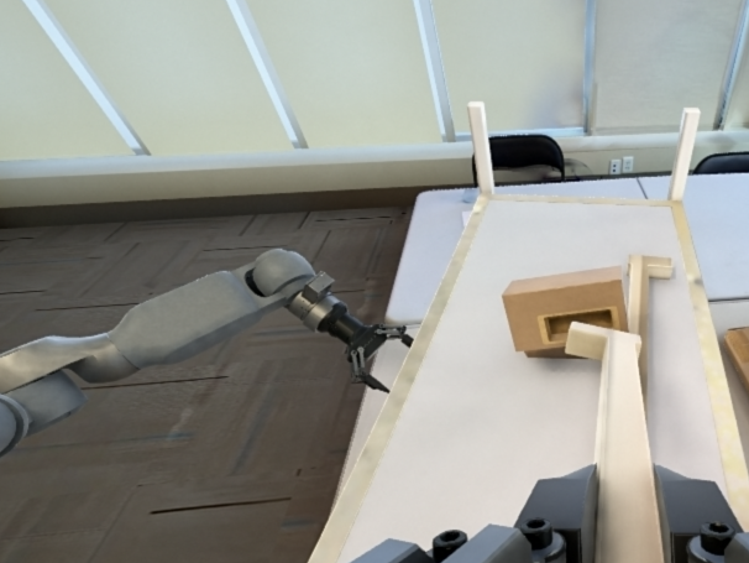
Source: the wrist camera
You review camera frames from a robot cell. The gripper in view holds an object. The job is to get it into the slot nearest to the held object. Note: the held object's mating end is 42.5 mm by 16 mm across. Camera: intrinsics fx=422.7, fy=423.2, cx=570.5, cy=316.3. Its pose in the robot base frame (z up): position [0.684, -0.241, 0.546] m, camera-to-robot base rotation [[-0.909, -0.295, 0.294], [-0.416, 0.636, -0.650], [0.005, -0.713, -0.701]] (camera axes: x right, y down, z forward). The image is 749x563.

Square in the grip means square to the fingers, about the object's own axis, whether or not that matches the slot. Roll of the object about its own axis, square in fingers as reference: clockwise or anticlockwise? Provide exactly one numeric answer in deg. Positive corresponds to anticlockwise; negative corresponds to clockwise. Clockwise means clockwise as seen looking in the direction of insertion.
-15
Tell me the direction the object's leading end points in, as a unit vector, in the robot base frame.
[0.27, -0.83, -0.49]
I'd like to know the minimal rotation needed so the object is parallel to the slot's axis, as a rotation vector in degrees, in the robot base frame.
[-8, -3, 0]
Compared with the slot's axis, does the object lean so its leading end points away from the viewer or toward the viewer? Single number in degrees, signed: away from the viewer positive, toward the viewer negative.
+8
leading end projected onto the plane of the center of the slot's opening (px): [604, 326]
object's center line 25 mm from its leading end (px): [602, 353]
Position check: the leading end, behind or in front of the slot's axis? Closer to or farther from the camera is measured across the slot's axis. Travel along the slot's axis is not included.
in front
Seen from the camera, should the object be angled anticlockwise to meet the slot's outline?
Yes
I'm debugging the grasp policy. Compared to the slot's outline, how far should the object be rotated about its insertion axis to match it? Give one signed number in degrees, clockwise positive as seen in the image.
-20°
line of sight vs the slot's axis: 25°
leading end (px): [603, 339]
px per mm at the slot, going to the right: 1.5
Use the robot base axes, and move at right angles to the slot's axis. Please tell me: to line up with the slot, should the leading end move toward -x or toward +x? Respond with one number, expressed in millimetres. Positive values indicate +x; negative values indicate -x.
+16
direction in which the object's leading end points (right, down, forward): [0.10, -0.26, 0.96]
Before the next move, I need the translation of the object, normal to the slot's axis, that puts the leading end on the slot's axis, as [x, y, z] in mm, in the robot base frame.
[15.9, 5.5, -0.9]
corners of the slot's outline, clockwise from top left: [543, 317], [610, 309], [614, 334], [548, 341]
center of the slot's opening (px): [578, 325]
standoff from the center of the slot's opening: 19 mm
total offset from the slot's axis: 17 mm
